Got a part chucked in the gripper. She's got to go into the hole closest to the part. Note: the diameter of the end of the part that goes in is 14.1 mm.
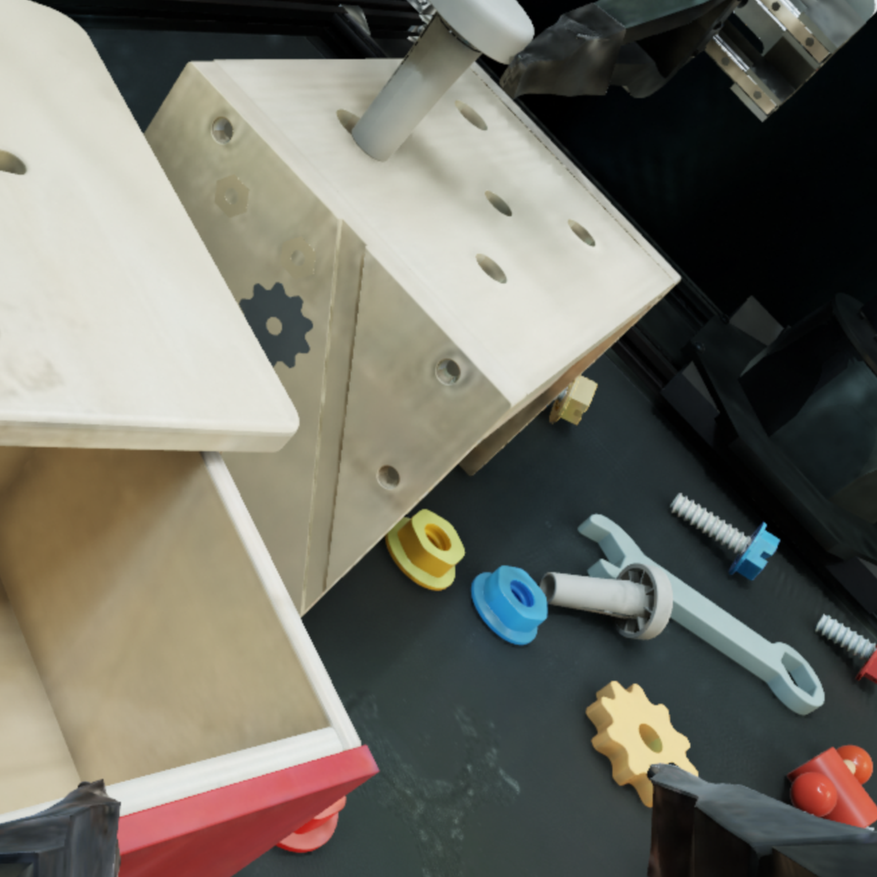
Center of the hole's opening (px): [358, 128]
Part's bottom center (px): [369, 145]
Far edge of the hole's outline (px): [364, 121]
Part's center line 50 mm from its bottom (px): [477, 9]
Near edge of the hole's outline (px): [352, 135]
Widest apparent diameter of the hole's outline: 55 px
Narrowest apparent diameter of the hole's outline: 19 px
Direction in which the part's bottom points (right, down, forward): [-0.60, 0.58, 0.55]
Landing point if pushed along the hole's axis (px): [367, 148]
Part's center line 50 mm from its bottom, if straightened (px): [477, 7]
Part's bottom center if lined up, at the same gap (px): [360, 126]

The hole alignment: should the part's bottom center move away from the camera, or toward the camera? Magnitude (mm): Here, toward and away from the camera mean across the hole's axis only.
Away, 7.9 mm

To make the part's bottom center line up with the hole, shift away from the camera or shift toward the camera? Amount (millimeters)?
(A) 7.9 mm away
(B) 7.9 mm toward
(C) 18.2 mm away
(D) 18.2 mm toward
A

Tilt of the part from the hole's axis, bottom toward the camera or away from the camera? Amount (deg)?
Away, 1 degree

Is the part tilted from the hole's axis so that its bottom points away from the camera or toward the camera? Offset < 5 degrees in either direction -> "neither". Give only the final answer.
neither

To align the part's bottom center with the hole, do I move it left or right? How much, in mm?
Left, 5.7 mm
